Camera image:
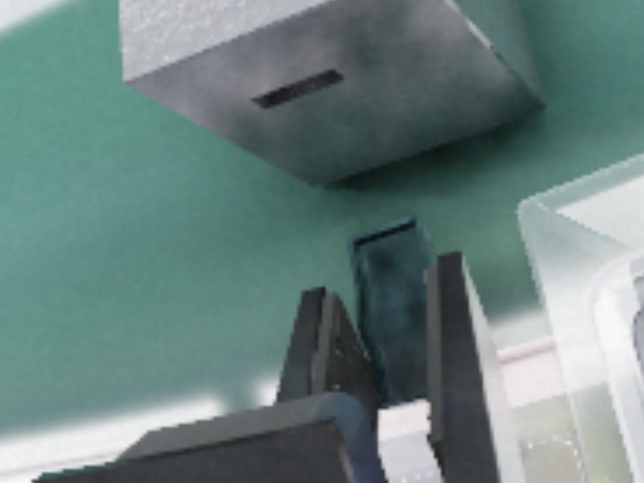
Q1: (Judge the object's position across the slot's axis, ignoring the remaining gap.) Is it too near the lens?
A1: No
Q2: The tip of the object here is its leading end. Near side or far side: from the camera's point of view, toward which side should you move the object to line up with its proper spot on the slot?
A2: Near side
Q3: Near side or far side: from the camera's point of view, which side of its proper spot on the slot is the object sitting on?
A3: Far side
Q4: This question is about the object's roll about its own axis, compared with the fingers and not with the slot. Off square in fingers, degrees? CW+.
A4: -11°
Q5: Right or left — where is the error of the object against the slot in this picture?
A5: Right
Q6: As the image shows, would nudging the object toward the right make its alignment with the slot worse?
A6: Yes
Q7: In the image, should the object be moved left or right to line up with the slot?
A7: Left
